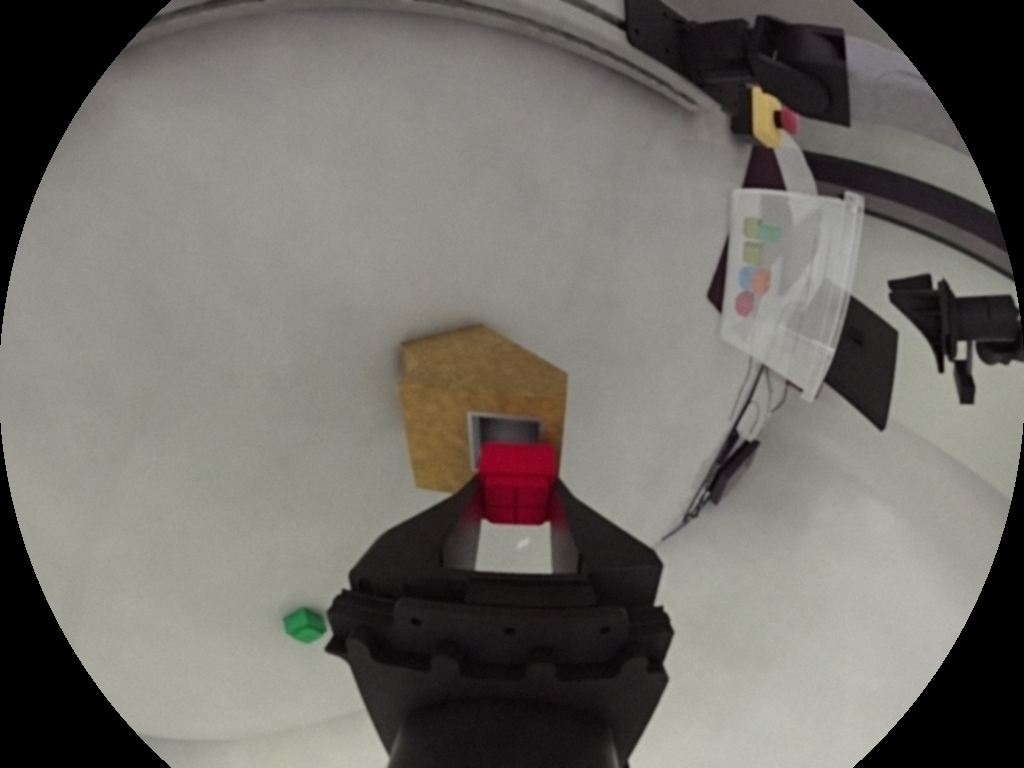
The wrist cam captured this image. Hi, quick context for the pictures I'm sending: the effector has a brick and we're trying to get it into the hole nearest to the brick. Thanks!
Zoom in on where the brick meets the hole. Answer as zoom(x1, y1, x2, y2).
zoom(420, 350, 620, 550)
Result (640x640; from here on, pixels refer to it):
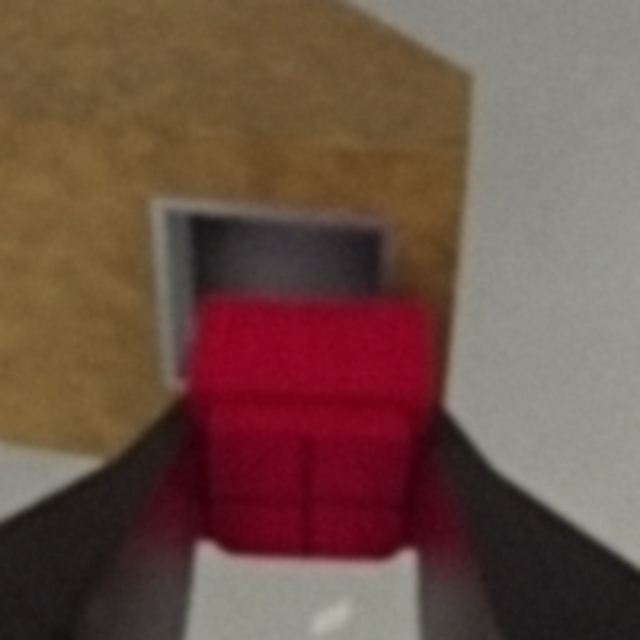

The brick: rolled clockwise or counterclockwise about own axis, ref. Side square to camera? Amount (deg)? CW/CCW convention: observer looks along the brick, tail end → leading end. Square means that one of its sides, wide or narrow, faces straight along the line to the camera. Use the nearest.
2.4 degrees counterclockwise

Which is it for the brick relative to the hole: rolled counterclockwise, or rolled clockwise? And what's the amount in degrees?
0.2 degrees counterclockwise

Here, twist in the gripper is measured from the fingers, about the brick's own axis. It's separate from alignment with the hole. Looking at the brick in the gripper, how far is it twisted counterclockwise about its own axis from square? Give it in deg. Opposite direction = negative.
0.4

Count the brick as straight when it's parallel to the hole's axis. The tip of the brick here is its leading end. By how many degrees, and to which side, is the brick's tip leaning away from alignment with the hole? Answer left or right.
6.4 degrees, left

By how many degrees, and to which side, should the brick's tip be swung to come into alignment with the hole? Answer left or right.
6.4 degrees, right

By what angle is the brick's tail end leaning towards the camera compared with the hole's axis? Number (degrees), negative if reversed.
-2.1

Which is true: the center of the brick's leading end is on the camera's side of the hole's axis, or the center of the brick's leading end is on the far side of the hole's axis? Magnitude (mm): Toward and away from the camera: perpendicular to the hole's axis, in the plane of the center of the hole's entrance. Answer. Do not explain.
4.1 mm to the far side

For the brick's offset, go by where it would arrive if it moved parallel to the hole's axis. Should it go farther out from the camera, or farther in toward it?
Farther in toward the camera, 4.1 mm.

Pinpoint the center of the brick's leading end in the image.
(314,382)

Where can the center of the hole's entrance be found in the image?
(272,309)

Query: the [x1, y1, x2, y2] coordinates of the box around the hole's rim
[163, 208, 382, 401]

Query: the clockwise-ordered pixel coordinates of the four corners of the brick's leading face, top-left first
(203,295), (428,302), (415,458), (214,452)

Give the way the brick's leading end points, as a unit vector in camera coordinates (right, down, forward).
[0.06, -0.48, 0.88]

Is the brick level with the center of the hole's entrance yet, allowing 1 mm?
no

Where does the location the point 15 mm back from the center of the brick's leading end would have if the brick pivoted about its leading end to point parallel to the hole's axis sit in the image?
(299,449)

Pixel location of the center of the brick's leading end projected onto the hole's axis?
(260,346)

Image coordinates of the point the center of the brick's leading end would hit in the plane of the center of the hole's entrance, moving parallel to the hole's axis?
(323,345)

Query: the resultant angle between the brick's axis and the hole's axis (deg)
6.8
